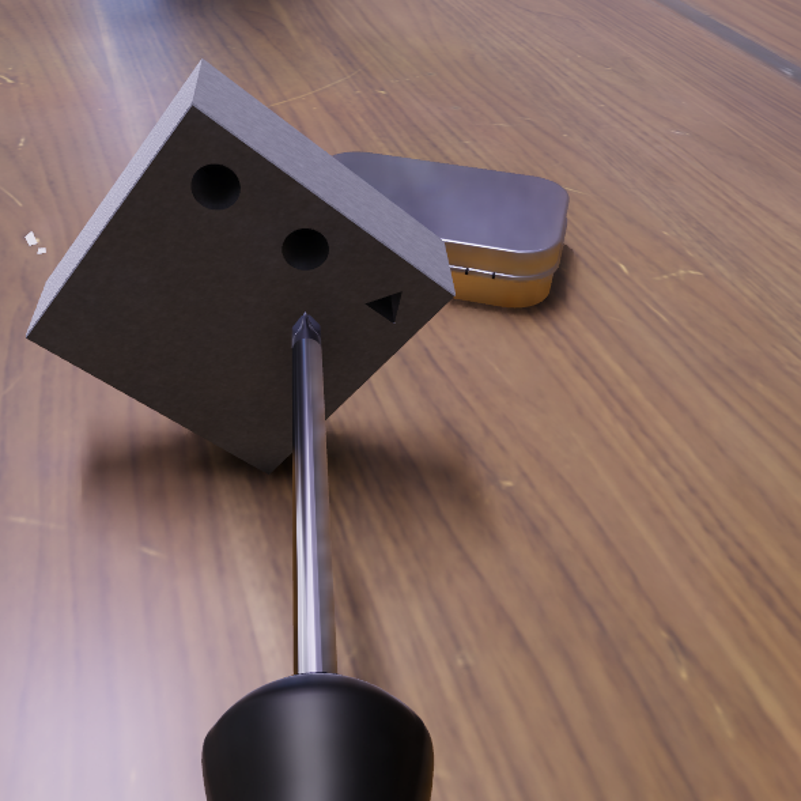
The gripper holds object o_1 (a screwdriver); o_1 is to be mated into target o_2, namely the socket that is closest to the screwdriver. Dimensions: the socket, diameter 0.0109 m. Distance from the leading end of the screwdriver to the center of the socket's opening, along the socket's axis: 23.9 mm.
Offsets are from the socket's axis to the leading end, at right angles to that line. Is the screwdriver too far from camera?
Yes

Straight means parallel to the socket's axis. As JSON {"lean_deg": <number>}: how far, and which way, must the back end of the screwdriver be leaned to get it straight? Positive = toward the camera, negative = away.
{"lean_deg": -3}

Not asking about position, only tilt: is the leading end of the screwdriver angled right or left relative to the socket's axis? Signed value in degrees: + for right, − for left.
-1
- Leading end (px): (305, 315)
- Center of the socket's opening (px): (305, 249)
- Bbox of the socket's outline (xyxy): [281, 228, 329, 270]
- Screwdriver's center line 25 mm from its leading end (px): (307, 381)
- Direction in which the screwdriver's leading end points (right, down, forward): [-0.01, -0.61, 0.79]
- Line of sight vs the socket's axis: 30 degrees
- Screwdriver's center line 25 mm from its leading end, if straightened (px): (306, 387)
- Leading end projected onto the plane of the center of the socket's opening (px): (305, 258)
